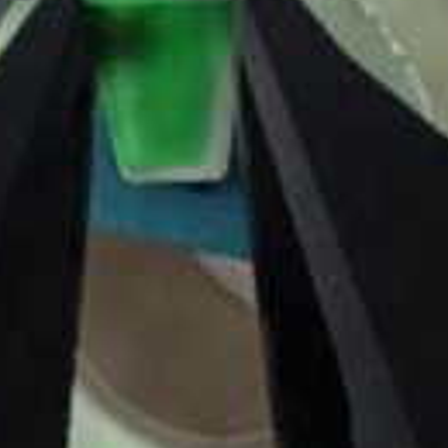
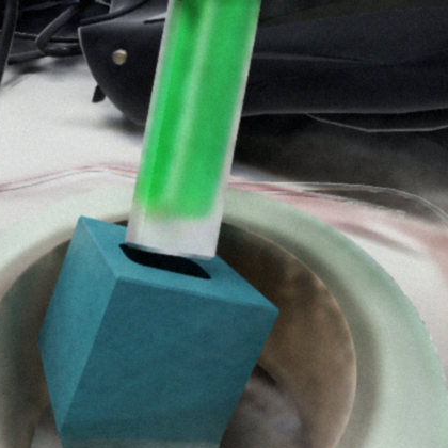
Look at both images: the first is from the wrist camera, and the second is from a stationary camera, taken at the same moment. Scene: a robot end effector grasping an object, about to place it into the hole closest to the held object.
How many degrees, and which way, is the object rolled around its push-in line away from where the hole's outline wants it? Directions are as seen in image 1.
11° counterclockwise.
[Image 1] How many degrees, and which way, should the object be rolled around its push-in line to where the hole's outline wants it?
11° clockwise.
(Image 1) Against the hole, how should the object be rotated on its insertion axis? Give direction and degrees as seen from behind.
Clockwise 11°
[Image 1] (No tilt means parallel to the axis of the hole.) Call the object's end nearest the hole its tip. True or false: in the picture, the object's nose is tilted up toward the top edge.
False
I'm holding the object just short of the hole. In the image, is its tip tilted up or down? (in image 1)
Down
